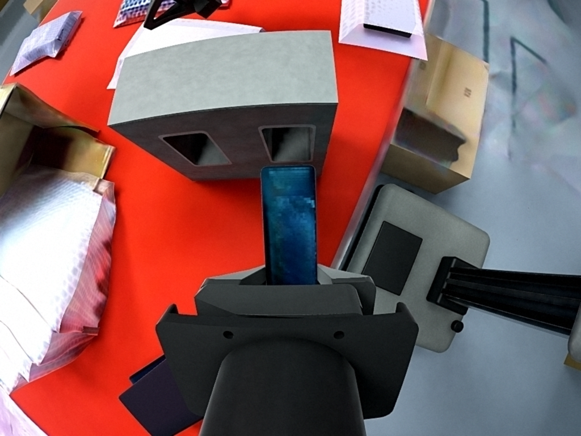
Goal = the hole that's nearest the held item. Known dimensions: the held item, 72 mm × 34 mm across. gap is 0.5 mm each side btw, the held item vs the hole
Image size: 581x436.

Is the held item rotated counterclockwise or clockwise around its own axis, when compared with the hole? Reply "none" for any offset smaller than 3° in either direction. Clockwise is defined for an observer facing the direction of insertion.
none
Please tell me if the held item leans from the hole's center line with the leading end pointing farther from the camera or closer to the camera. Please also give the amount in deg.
Closer, 15.4°
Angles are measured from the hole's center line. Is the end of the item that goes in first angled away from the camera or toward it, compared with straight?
toward
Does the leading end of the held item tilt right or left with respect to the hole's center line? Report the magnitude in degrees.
Left, 1.2°
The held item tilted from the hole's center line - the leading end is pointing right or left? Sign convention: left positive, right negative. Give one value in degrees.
1.2
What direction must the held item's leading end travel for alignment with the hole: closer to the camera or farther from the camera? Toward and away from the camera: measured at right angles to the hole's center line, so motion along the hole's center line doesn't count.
Farther
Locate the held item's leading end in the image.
[289, 166]
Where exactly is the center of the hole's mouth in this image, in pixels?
[289, 146]
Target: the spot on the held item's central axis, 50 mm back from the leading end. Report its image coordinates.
[291, 234]
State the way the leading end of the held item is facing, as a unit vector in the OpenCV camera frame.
[-0.03, -0.99, -0.15]
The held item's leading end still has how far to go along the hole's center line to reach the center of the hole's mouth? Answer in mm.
20.6 mm
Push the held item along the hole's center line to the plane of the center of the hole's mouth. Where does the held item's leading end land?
[289, 140]
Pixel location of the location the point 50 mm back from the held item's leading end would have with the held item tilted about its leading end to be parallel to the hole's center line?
[290, 235]
